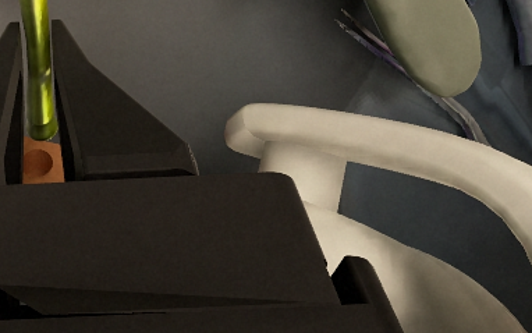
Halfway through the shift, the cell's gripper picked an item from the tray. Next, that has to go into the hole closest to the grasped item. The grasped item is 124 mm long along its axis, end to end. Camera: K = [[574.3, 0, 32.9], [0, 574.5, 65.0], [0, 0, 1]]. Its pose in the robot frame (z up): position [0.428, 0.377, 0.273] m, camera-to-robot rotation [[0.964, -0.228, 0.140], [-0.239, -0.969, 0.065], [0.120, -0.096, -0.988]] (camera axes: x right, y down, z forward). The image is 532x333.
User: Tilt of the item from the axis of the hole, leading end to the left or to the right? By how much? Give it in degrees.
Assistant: 0°

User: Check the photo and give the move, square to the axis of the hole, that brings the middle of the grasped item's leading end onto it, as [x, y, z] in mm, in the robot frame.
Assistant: [-2.4, 1.7, -1.4]

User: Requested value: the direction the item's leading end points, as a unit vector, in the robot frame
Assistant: [-0.01, -0.68, -0.74]

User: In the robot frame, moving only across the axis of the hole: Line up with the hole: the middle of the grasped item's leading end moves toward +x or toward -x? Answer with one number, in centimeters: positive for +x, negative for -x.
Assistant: -0.24

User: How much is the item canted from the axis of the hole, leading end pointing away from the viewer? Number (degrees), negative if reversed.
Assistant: -4

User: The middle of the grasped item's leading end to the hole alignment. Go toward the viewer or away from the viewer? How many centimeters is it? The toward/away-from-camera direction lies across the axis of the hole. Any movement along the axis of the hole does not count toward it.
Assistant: away, 0.17 cm

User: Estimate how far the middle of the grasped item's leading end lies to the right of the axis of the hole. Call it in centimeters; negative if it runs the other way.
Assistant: 0.28

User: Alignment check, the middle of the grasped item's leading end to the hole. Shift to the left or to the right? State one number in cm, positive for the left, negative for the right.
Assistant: 0.28
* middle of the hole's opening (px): (36,163)
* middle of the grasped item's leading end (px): (41,130)
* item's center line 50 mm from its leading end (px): (31,11)
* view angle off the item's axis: 40°
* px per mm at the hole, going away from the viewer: 2.3
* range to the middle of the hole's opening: 21.1 cm
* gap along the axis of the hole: 2.17 cm
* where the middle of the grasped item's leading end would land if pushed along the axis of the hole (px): (44,166)
